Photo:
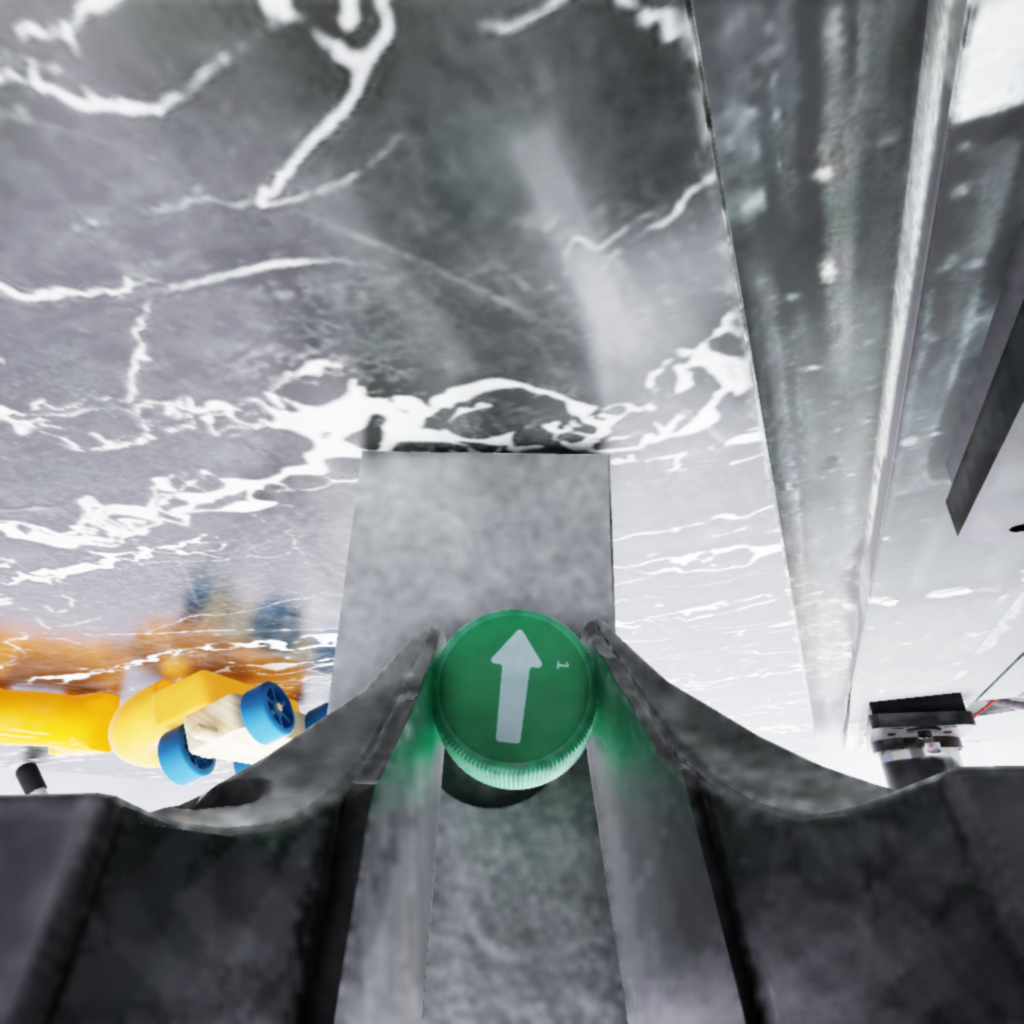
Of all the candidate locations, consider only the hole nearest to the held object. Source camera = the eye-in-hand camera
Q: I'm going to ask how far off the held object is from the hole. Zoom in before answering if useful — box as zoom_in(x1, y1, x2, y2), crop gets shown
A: zoom_in(350, 590, 690, 930)
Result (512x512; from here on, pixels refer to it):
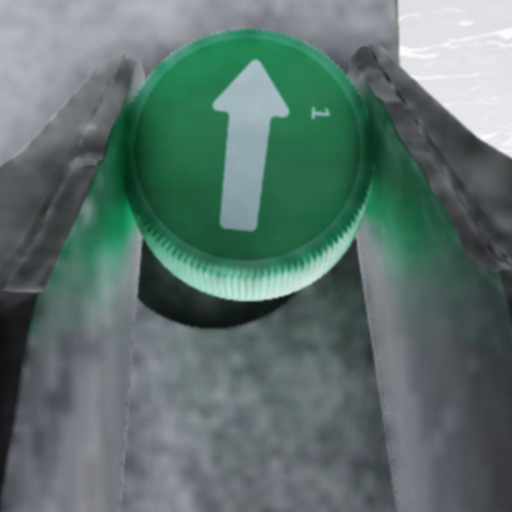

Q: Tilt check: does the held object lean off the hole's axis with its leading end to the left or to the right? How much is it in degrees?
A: 0 deg

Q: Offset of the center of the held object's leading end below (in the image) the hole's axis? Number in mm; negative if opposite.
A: -1

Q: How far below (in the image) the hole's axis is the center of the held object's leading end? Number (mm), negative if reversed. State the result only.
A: -1

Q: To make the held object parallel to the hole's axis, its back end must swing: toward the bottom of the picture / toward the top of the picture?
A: Down
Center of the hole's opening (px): (214, 204)
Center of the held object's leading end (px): (248, 174)
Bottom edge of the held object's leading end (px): (248, 301)
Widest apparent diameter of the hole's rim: 238 px
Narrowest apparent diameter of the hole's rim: 229 px
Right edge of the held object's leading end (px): (369, 174)
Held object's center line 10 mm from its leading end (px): (247, 151)
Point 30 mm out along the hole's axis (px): (203, 162)
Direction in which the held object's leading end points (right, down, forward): [0.02, 0.51, 0.86]
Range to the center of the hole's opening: 15.9 cm

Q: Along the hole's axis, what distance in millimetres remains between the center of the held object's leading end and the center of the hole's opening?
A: Can't tell exactly when looking along the axis: roughly 9 to 26 mm. A look from the side would help.
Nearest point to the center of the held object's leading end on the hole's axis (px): (208, 179)
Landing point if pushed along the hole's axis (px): (250, 200)
